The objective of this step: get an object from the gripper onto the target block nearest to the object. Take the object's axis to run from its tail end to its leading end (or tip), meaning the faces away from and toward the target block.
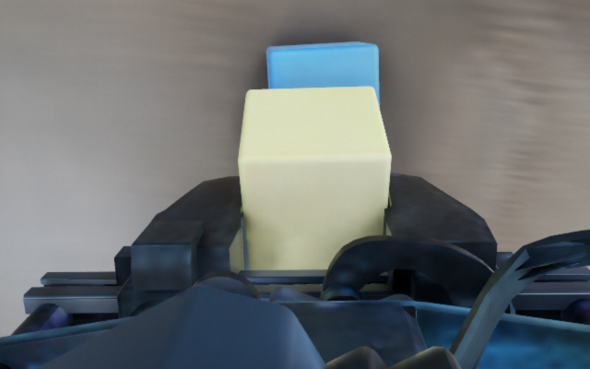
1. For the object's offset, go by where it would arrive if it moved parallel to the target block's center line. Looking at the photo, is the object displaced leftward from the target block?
Yes
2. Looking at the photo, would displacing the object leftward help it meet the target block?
No
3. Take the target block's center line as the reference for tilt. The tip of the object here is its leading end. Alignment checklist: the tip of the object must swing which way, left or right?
left
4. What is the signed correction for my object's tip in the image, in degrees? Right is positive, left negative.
-3°
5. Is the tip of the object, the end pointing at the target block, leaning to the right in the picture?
Yes
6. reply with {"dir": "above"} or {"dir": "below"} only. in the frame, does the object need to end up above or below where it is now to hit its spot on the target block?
{"dir": "above"}
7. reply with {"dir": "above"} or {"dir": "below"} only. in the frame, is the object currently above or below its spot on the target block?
{"dir": "below"}
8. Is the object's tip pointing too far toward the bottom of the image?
No
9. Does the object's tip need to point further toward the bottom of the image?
Yes
